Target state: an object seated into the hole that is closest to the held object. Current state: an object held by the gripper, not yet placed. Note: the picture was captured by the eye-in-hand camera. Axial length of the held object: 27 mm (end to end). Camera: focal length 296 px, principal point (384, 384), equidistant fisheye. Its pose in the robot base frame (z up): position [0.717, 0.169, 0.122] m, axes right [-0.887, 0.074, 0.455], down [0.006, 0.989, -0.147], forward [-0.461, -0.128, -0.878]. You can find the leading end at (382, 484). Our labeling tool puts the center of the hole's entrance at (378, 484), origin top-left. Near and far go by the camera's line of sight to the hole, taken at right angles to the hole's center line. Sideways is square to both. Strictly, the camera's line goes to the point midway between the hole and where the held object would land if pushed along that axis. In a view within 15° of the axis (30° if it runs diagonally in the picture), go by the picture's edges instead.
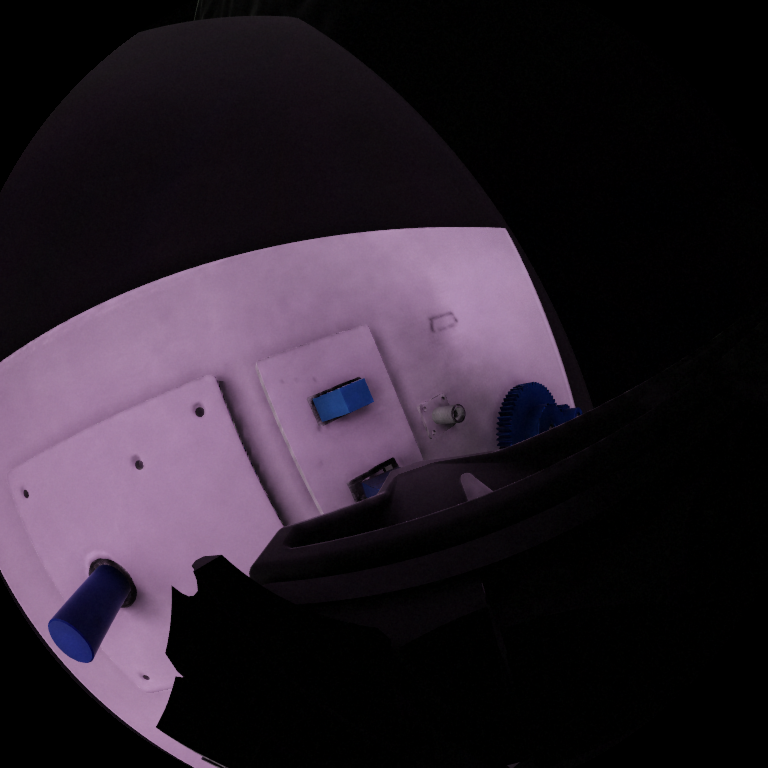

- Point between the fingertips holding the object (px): (413, 483)
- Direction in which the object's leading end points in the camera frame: [-0.49, 0.14, 0.86]
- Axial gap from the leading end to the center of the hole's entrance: 3.0 mm
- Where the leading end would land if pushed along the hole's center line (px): (378, 483)

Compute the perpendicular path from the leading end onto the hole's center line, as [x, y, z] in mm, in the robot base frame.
[0.3, 0.4, 0.0]

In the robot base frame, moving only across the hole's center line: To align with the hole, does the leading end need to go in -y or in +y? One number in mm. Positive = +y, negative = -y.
0.4

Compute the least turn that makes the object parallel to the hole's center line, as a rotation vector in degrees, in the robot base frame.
[1, 2, 0]

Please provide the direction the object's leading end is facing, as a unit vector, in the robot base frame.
[0.04, -0.01, -1.00]
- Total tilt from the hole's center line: 2 degrees
